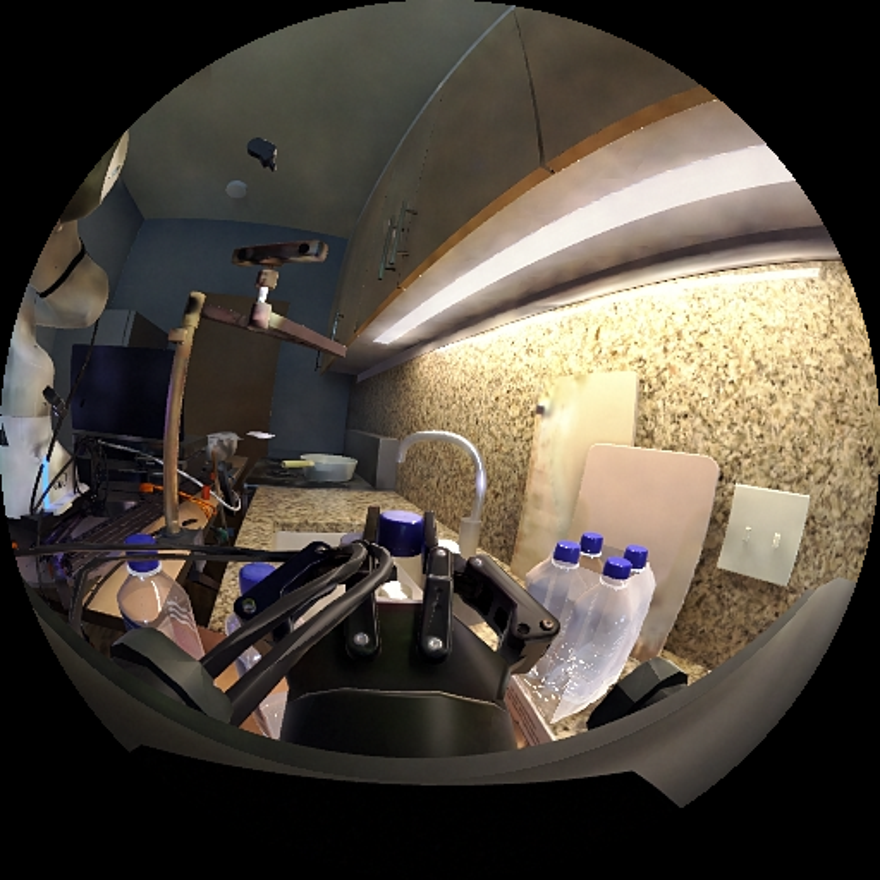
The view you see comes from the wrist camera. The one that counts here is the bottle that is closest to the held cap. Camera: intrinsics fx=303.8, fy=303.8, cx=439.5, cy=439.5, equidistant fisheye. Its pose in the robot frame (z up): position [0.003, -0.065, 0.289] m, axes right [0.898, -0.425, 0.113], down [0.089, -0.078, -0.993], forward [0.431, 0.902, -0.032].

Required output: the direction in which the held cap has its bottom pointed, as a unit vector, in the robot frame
[-0.01, -0.04, -1.00]
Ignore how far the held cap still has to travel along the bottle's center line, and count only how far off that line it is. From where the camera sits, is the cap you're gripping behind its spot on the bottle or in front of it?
In front
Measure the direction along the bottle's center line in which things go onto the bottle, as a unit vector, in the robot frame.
[0.00, 0.00, -1.00]
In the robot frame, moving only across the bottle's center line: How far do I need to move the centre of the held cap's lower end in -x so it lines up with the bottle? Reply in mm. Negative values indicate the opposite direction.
-4.0
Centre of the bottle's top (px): (395, 589)
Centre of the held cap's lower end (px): (398, 548)
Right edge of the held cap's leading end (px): (422, 551)
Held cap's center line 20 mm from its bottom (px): (401, 518)
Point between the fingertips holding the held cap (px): (401, 519)
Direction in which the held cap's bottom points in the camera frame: [-0.11, 0.99, -0.01]
